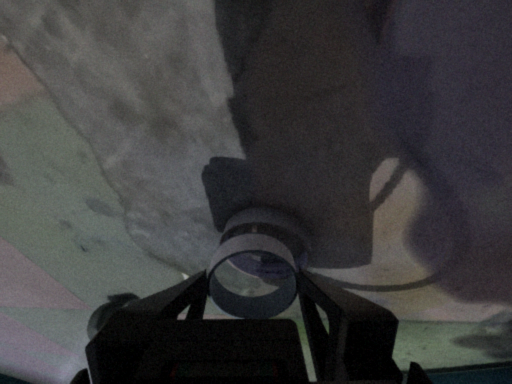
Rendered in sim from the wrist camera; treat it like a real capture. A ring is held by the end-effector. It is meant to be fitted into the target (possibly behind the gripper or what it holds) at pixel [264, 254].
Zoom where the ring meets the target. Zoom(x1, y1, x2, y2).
zoom(140, 160, 340, 360)
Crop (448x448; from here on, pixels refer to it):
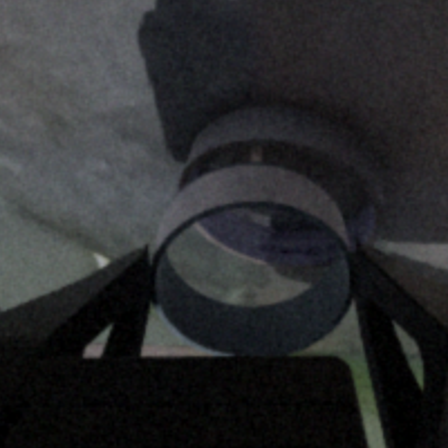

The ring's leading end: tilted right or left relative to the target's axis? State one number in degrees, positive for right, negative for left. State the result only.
-9

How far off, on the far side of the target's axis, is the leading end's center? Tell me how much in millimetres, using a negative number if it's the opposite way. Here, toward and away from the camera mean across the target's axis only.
-5.2

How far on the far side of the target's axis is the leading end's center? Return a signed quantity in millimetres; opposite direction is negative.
-5.2

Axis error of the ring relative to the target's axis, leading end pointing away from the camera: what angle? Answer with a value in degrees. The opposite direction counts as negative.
18

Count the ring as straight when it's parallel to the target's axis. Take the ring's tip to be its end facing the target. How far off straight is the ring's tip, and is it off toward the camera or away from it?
18°, away from the camera
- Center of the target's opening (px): [278, 212]
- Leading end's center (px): [252, 240]
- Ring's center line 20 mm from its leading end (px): [253, 287]
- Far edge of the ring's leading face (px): [244, 309]
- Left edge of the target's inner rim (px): [185, 192]
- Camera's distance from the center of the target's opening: 19.4 cm
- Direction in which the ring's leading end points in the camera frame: [-0.03, -0.39, 0.92]
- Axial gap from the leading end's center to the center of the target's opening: 16.6 mm
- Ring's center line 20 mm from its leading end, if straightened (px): [239, 299]
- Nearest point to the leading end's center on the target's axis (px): [270, 253]
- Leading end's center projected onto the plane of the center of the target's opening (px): [260, 199]
